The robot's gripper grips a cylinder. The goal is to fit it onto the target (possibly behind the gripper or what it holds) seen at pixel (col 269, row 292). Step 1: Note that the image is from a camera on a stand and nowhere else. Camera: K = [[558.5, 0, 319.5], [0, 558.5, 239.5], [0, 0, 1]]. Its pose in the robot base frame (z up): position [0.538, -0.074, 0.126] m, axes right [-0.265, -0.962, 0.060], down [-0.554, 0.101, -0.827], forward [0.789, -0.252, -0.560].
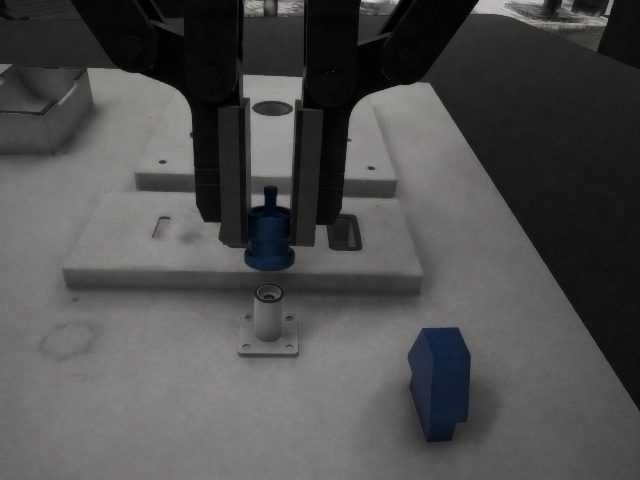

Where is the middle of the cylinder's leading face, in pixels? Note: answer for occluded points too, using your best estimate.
(269, 262)
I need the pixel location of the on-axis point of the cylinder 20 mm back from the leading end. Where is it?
(270, 194)
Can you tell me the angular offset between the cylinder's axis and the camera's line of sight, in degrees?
67.8°
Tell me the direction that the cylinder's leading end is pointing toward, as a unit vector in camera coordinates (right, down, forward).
[-0.05, 0.94, 0.34]
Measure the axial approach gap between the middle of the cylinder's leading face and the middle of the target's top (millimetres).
6.3 mm
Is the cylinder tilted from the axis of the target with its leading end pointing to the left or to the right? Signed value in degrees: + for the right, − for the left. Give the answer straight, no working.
-0.3
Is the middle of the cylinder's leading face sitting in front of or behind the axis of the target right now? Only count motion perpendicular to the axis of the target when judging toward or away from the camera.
Behind
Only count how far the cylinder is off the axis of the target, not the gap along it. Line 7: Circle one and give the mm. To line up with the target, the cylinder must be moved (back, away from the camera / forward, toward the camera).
Forward, toward the camera, 5.7 mm
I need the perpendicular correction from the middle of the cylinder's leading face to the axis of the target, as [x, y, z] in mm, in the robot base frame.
[-5.6, 1.1, 0.0]
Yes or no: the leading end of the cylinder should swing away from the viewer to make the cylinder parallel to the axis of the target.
Yes
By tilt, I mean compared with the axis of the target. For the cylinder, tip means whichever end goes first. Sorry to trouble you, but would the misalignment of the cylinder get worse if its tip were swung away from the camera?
No
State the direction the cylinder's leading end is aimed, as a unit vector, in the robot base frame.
[-0.24, 0.05, -0.97]
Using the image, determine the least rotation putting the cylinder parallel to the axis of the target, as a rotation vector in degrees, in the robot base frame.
[-3, -14, 0]
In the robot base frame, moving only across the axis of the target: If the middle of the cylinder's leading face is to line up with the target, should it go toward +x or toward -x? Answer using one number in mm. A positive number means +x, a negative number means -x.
-5.6
